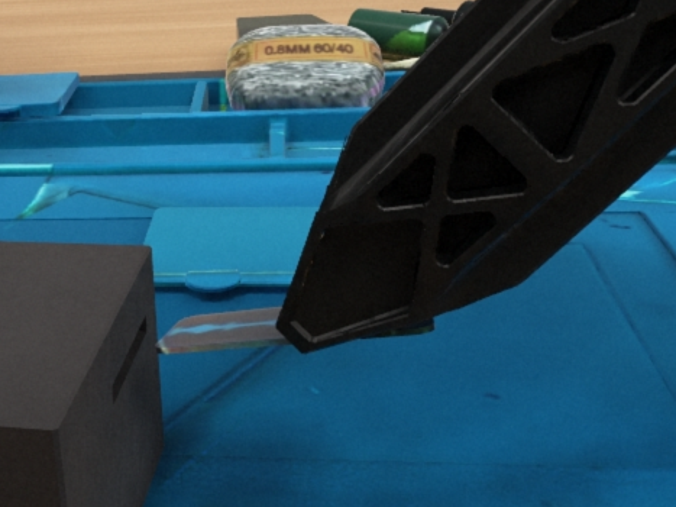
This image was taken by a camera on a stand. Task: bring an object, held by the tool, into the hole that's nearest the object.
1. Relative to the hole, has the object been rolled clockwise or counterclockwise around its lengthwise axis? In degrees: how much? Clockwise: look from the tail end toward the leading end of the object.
14° clockwise

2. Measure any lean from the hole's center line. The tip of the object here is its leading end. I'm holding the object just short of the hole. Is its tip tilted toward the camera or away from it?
Away from the camera.

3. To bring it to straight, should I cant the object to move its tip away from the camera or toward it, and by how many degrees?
Tip toward the camera, 6°

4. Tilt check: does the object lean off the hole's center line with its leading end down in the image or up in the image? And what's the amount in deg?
7° down

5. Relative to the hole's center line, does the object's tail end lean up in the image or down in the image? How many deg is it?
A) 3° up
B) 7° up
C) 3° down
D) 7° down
B

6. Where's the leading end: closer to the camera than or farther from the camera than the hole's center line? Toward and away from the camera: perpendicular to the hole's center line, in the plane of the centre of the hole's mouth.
closer

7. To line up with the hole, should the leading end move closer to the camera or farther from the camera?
farther
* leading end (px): (167, 334)
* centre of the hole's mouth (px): (130, 357)
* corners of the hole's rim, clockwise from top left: (145, 314), (146, 331), (113, 405), (111, 387)
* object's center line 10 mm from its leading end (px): (228, 329)
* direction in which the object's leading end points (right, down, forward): [-0.94, 0.09, 0.33]
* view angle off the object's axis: 73°
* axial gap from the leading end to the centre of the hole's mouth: 6.7 mm
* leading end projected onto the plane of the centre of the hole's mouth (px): (126, 332)
